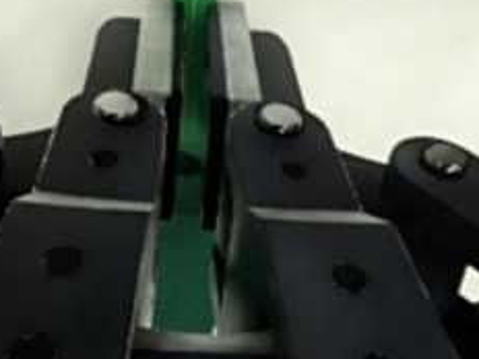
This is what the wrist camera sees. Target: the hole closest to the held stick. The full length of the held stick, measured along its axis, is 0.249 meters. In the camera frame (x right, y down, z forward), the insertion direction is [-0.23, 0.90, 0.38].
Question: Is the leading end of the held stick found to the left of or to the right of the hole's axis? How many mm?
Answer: 0.2 mm left
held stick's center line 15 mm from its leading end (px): x=189, y=57
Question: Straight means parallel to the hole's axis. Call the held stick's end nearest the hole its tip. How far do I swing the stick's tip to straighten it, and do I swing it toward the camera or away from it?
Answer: 4.1°, toward the camera
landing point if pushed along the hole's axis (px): x=175, y=160
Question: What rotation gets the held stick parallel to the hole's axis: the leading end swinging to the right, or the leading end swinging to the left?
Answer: left
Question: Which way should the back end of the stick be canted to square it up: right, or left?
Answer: It should be canted right.
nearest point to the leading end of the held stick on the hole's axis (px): x=183, y=132
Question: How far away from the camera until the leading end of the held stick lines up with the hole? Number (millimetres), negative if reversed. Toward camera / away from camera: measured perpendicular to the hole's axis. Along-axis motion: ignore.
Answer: -0.5
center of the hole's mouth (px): x=175, y=162
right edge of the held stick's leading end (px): x=203, y=133
